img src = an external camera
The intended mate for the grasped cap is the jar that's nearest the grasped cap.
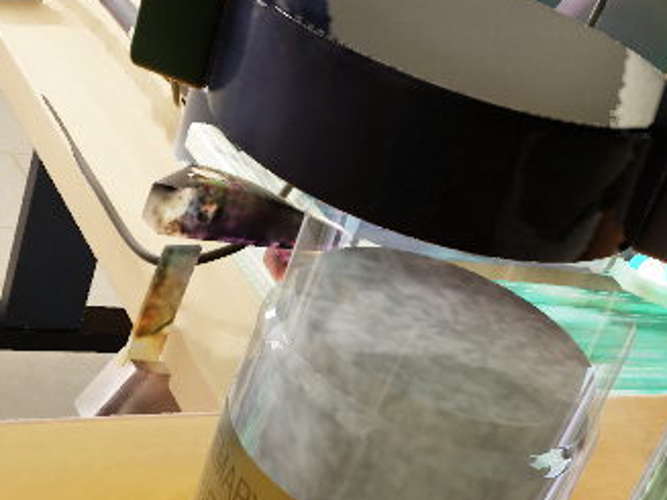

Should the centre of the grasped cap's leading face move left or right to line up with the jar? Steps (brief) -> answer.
Leading end at (432, 151), jar at (450, 329)
Gap along the axis ≈ 21.8 mm
Pushed straight on, it lands at (362, 332)
Its miss has a component of 79.7 px left
Scale that way ≈ 9.05 px/mm
Offset = 79.7 / 9.05 = 8.8 mm
Final answer: right
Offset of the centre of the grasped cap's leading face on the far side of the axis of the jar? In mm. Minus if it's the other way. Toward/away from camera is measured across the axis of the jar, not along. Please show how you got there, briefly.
Leading end at (432, 151), jar at (450, 329)
Gap along the axis ≈ 21.8 mm
Pushed straight on, it lands at (362, 332)
Its miss has a component of 35.9 px to the near side
Scale that way ≈ 4.03 px/mm
Offset = 35.9 / 4.03 = 8.9 mm
Final answer: -8.9
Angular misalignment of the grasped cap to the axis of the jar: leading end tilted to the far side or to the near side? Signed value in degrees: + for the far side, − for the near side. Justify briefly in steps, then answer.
If it were straight, the grasped cap would be seen about 72° from end-on
It's seen about 70° from end-on
Its tail end leans 72 - 70 = 2° to the near side, so its leading end points to the far side
Final answer: +2
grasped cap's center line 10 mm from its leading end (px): (462, 57)
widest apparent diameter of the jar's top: 320 px
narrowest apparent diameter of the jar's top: 139 px
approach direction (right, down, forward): [-0.38, 0.82, 0.43]
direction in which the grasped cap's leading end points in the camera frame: [-0.32, 0.83, 0.46]
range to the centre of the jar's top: 13.9 cm
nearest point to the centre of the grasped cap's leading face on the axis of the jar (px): (521, 160)
